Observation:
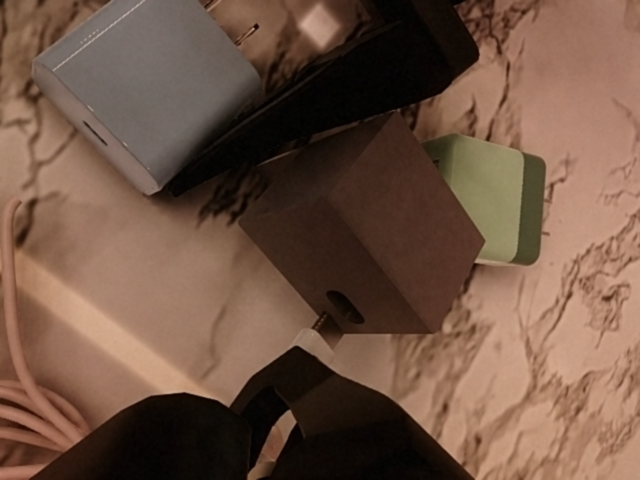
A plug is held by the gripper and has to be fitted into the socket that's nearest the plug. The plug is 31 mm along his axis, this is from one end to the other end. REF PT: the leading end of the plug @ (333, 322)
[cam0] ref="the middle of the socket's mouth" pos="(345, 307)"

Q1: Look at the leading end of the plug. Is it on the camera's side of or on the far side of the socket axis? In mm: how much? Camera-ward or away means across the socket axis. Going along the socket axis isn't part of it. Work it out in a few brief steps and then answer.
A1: Leading end at (333, 322), socket at (345, 307)
Gap along the axis ≈ 1.4 mm
Pushed straight in, it lands at (336, 318)
Its miss has a component of 14.0 px away from the camera
Scale that way ≈ 1.84 px/mm
Offset = 14.0 / 1.84 = 7.6 mm
Answer: Far side, 7.6 mm
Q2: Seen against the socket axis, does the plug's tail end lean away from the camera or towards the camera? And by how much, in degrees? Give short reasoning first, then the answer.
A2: If it were straight, the plug would be seen about 64° from end-on
It's seen about 58° from end-on
Its tail end leans 64 - 58 = 6° towards the camera, so its leading end points away from the camera
Answer: Towards, 6°
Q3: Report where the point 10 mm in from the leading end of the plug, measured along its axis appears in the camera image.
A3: (313, 352)
